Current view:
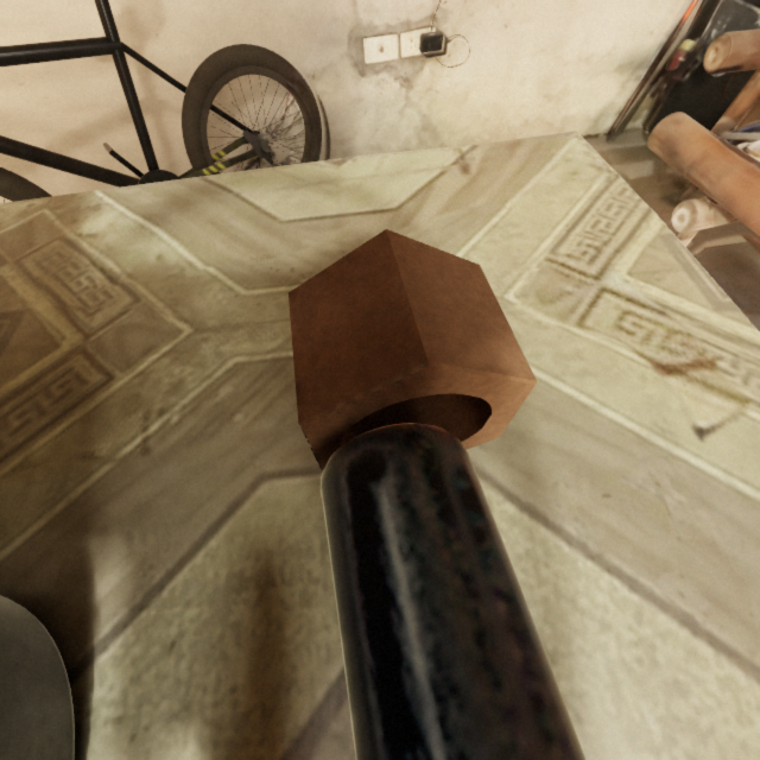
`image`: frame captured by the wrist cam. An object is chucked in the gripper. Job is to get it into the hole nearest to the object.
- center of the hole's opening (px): (416, 432)
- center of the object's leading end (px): (388, 445)
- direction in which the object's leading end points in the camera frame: [-0.20, -0.81, 0.55]
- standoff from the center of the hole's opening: 0.002 m
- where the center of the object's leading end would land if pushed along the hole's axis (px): (386, 438)
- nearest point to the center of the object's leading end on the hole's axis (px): (418, 439)
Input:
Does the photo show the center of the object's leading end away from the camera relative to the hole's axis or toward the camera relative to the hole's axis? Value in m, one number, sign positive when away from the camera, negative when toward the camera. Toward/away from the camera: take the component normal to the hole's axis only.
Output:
-0.001
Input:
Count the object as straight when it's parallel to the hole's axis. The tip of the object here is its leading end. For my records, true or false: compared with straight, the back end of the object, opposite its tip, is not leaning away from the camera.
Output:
True
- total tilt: 2 degrees
